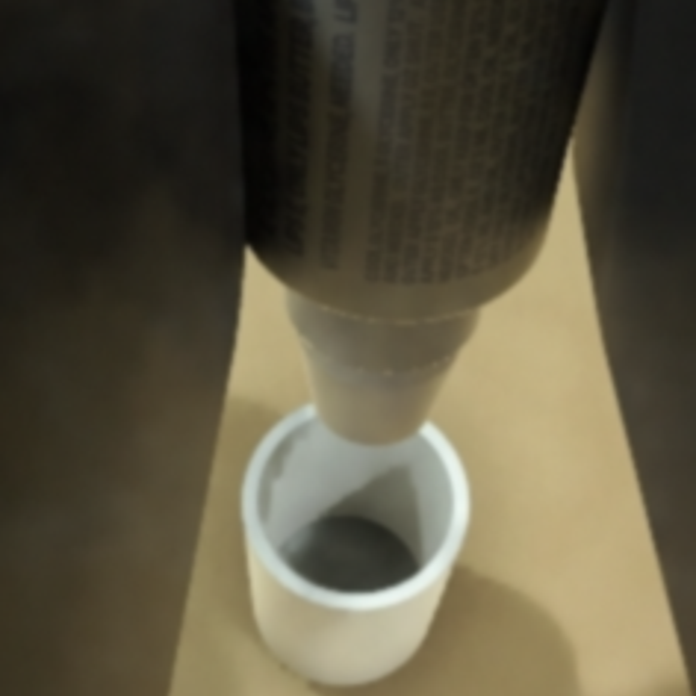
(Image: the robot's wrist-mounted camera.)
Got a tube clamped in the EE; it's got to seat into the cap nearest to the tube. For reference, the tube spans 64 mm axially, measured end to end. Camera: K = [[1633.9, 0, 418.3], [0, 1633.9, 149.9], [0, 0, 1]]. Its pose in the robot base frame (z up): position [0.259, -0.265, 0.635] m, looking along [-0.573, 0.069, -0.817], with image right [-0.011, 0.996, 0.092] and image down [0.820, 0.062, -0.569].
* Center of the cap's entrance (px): [356, 498]
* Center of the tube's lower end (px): [372, 403]
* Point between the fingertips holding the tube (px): [401, 54]
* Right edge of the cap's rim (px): [453, 513]
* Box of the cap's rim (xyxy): [259, 410, 452, 592]
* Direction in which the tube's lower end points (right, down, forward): [-0.09, 0.73, 0.67]
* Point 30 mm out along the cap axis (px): [392, 265]

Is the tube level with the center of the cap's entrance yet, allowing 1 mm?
No
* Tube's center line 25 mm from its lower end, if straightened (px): [410, 154]
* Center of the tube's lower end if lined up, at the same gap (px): [374, 379]
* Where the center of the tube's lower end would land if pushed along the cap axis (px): [353, 520]

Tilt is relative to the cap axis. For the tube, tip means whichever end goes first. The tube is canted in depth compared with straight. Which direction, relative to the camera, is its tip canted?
Toward the camera

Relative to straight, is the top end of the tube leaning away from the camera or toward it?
It leans 12 degrees away from the camera.

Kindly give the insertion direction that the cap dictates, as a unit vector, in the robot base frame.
[0.00, 0.00, -1.00]

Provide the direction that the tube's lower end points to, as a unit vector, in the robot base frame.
[0.22, 0.00, -0.98]

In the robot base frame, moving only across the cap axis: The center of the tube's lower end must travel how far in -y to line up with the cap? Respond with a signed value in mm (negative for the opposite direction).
-0.1

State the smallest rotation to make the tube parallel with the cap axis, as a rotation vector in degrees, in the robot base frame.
[0, 12, 0]

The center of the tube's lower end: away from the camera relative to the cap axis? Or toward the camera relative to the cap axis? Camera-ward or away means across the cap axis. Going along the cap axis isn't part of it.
Toward

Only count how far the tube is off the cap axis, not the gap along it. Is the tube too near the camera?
Yes
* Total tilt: 12°
